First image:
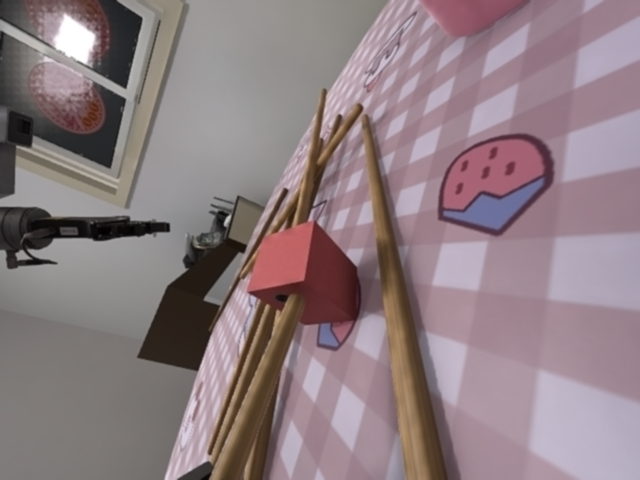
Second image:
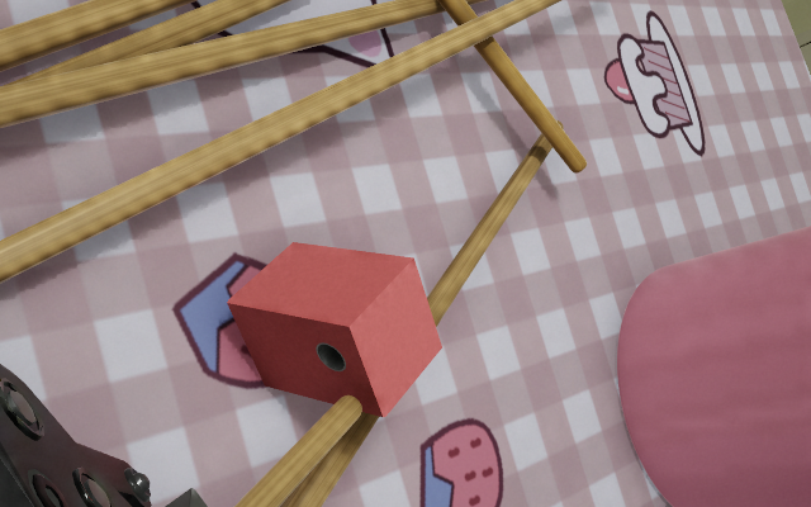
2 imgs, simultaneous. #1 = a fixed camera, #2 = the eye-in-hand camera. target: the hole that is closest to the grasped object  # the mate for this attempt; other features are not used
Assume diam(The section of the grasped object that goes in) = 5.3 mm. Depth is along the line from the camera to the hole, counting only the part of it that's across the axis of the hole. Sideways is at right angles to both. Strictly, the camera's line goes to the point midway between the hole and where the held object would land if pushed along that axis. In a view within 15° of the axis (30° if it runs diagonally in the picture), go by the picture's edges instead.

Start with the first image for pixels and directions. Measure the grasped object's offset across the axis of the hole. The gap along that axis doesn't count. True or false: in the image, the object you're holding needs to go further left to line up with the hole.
True

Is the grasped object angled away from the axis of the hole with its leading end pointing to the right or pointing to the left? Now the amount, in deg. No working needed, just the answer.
right, 11°

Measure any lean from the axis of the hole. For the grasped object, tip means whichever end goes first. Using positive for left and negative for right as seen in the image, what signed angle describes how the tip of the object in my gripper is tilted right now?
-11°

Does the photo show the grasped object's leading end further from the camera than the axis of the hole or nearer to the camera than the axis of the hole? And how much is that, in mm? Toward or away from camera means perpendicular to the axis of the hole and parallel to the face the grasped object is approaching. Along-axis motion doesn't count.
nearer, 9.0 mm

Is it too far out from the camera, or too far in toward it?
Too far in toward the camera, 9.0 mm.
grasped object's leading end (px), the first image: x=298, y=296
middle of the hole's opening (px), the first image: x=284, y=298
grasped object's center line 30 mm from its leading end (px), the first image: x=249, y=418
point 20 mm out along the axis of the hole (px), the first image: x=270, y=366
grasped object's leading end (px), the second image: x=353, y=404
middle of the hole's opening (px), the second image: x=330, y=357
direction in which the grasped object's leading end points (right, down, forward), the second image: [0.48, -0.43, 0.77]
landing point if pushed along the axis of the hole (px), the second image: x=360, y=396
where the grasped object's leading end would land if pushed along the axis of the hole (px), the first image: x=299, y=289
